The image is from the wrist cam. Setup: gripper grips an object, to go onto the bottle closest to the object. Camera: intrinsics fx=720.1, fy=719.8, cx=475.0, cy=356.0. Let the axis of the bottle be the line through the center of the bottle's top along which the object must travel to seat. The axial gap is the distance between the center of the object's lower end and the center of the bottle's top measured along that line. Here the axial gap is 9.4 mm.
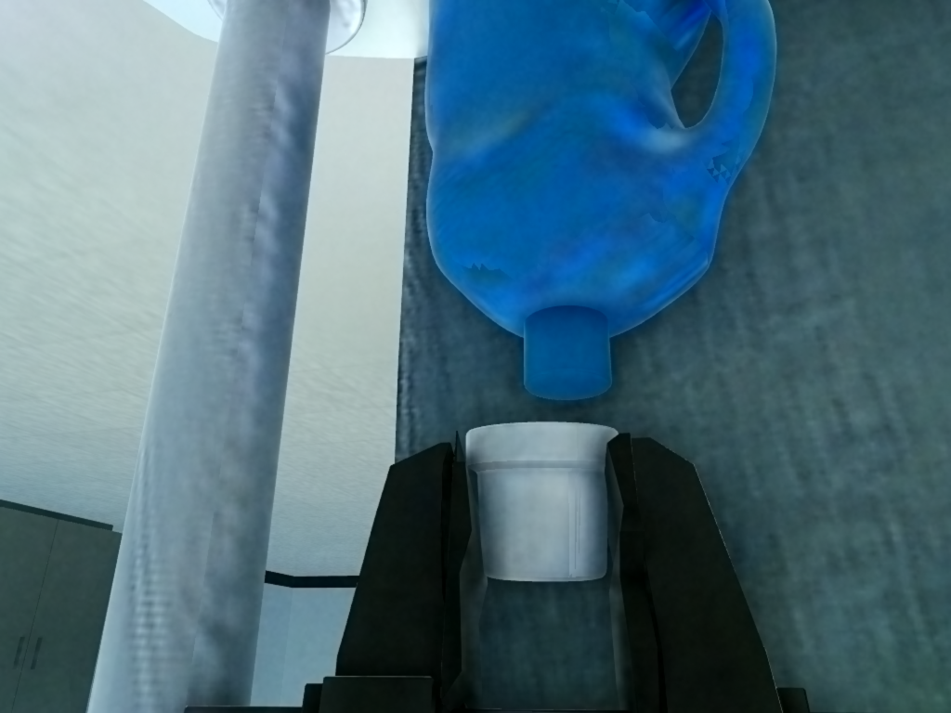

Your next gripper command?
Tilt the object's back end 10° towards the camera, pivoting on its leading end. Shift the object 4.7 mm right and 3.6 mm away from the camera. Then push it straight on.
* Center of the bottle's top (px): [567, 386]
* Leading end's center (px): [541, 431]
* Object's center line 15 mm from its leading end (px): [543, 522]
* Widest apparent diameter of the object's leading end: 152 px
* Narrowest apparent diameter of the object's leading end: 19 px
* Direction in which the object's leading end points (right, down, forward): [0.00, -0.97, 0.23]
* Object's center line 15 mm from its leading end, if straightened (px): [542, 521]
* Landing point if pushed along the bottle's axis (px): [540, 379]
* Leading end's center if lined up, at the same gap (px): [569, 437]
